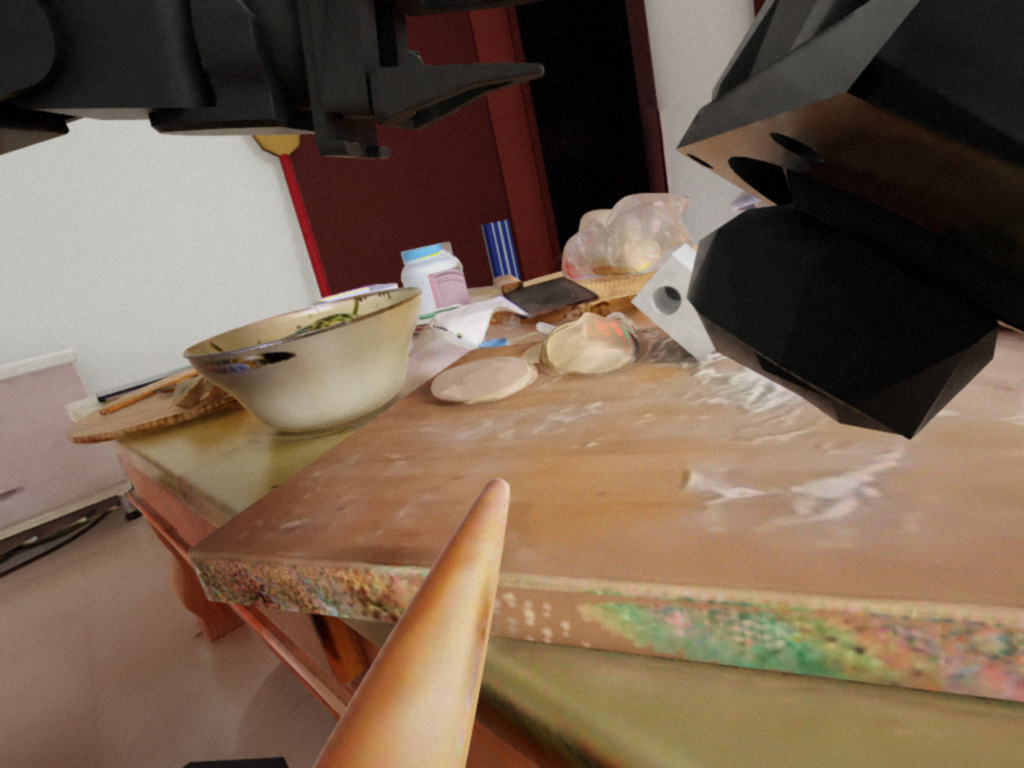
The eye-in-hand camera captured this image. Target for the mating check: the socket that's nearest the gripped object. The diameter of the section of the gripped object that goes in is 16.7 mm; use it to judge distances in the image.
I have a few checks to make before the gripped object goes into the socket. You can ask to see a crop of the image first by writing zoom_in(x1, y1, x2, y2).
zoom_in(230, 210, 710, 690)
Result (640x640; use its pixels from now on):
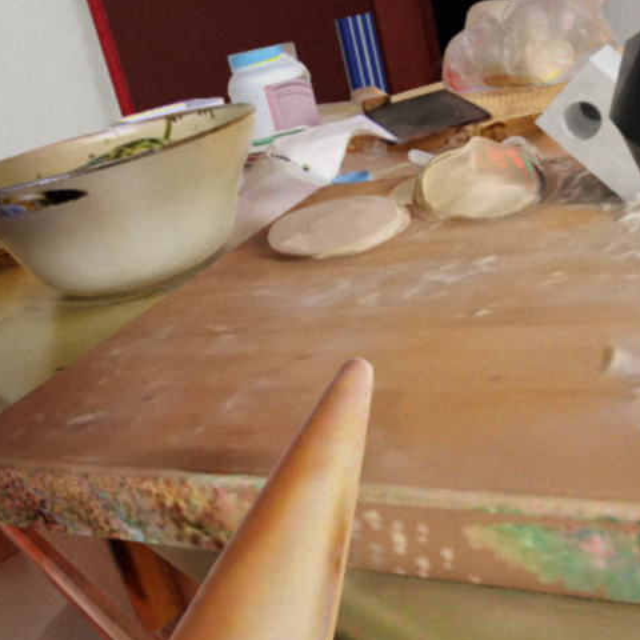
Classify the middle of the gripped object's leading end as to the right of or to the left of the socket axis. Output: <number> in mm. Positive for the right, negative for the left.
+0.1
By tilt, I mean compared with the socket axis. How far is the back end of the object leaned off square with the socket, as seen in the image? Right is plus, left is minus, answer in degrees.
12°
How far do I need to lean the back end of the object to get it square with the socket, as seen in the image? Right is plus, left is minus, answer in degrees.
-12°
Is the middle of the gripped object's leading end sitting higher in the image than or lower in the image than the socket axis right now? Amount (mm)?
0.3 mm lower
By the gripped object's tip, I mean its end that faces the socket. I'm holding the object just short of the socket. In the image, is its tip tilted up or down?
Up
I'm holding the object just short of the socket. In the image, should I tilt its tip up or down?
Down
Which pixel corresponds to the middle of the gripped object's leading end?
(360, 363)
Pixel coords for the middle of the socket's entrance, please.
(581, 121)
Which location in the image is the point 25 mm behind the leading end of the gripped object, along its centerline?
(321, 465)
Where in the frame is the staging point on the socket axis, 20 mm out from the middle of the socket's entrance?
(571, 131)
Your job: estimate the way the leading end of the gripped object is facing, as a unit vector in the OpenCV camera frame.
[0.24, -0.52, 0.82]
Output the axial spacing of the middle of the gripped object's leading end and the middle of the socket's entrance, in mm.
213.3
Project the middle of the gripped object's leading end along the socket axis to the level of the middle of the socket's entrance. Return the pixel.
(581, 121)
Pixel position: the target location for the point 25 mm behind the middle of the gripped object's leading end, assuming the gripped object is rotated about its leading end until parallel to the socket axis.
(291, 439)
